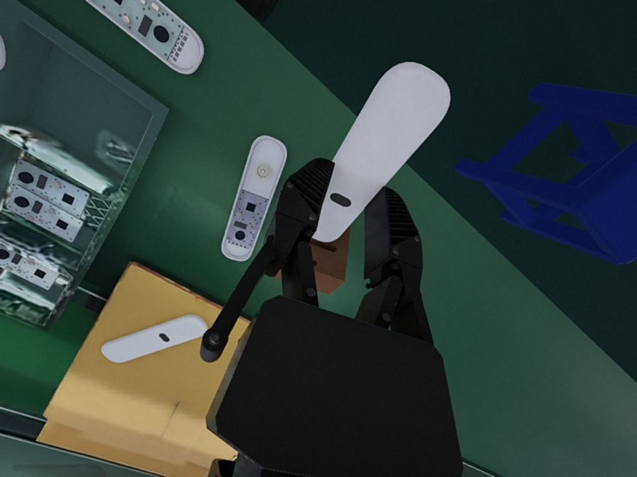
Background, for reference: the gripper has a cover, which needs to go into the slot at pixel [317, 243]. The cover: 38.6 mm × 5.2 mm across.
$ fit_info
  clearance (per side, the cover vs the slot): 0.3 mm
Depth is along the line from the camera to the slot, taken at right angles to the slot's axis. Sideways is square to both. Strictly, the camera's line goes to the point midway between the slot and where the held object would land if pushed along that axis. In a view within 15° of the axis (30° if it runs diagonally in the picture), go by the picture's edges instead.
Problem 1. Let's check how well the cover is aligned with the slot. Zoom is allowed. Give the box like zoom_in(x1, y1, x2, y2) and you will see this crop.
zoom_in(250, 100, 420, 270)
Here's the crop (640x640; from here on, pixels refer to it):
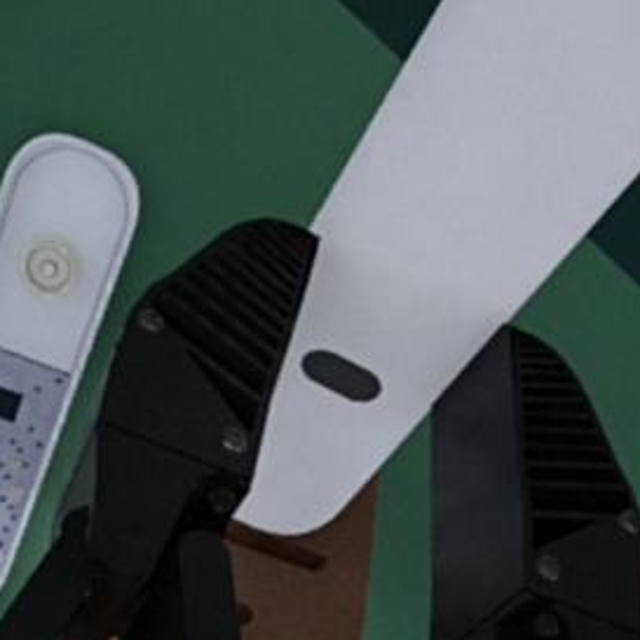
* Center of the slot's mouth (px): (255, 540)
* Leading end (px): (236, 514)
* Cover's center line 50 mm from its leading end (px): (324, 393)
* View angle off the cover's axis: 38°
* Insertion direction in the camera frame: [-0.37, 0.50, 0.78]
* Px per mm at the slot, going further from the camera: 3.2
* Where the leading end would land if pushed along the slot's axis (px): (230, 522)
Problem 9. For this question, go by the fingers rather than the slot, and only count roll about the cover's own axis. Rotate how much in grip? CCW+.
+6°
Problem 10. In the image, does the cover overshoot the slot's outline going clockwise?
Yes.
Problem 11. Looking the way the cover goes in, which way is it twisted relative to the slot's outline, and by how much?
Clockwise, 6°
